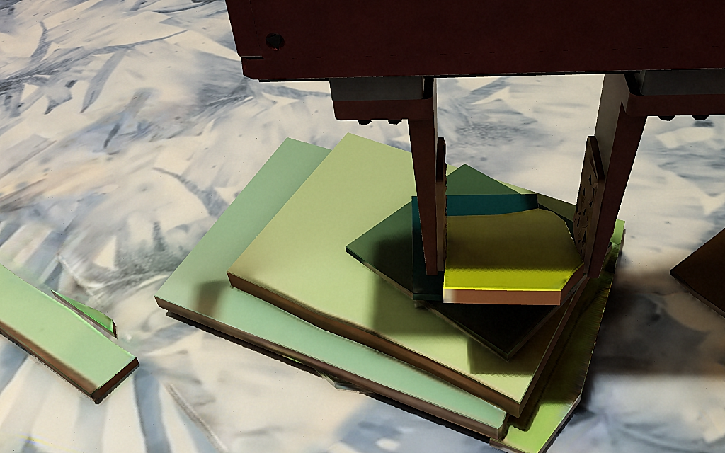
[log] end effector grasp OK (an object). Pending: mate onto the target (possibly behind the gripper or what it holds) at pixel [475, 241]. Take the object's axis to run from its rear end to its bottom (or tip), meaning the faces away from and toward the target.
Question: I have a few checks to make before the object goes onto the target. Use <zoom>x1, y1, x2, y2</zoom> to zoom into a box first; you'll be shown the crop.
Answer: <zoom>330, 93, 690, 453</zoom>
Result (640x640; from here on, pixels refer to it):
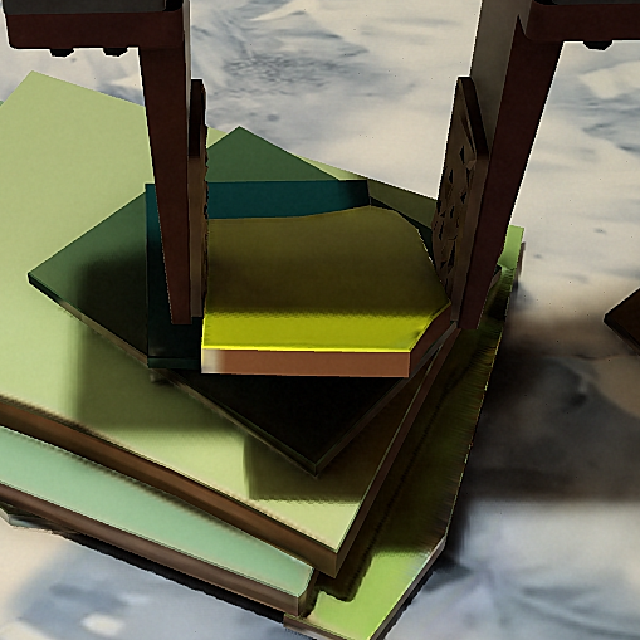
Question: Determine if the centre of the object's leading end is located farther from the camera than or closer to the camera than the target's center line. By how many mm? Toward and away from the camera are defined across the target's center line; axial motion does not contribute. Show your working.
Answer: Bottom at (319, 291), target at (257, 264)
Gap along the axis ≈ 16.0 mm
Pushed straight on, it lands at (316, 346)
Its miss has a component of 80.4 px closer to the camera
Scale that way ≈ 3.52 px/mm
Offset = 80.4 / 3.52 = 22.8 mm
So: closer, 22.8 mm
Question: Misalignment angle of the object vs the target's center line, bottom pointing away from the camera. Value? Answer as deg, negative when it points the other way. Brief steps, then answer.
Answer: If it were straight, the object would be seen about 44° from end-on
It's seen about 66° from end-on
Its rear end leans 66 - 44 = 22° farther from the camera, so its bottom points closer to the camera
So: -22
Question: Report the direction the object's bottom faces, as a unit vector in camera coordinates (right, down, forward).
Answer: [0.05, 0.93, 0.36]
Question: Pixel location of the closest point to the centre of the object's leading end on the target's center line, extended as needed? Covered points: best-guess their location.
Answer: (257, 209)
